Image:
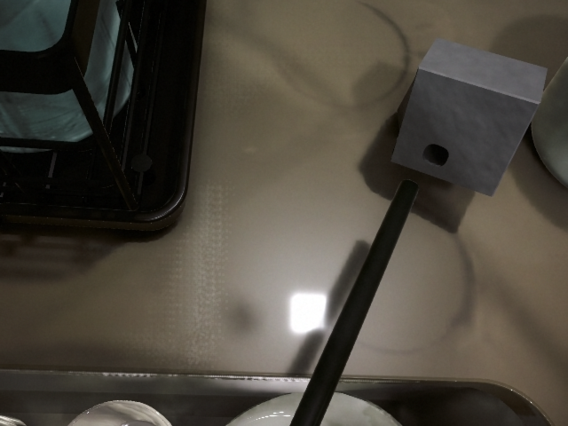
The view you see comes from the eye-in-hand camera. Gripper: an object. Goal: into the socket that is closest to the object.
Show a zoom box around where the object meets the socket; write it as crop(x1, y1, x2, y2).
crop(370, 110, 520, 260)
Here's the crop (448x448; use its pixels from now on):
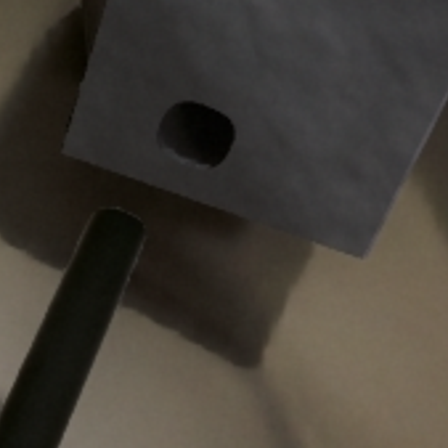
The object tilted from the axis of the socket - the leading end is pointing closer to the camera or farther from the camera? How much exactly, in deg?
3 deg closer
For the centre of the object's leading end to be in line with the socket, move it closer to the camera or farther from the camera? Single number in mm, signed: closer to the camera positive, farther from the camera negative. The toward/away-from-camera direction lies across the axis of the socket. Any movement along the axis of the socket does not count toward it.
-0.2
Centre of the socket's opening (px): (195, 135)
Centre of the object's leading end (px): (118, 226)
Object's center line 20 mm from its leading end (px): (74, 326)
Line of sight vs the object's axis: 41 deg
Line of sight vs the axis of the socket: 34 deg
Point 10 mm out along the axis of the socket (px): (178, 173)
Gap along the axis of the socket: 26.2 mm
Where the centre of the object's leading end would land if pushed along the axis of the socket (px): (167, 123)
